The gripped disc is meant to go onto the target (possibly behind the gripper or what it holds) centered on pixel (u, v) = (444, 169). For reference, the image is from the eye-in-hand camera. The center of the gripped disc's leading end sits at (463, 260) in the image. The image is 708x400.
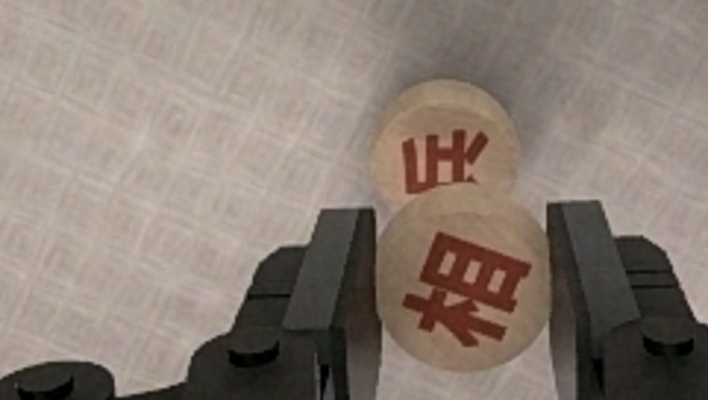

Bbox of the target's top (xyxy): [372, 102, 516, 234]
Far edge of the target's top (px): (446, 234)
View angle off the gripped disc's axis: 23°
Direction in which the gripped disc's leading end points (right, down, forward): [0.03, -0.22, 0.98]
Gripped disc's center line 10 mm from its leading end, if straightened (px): (465, 300)
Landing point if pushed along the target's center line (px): (459, 169)
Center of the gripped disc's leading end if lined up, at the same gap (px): (445, 260)
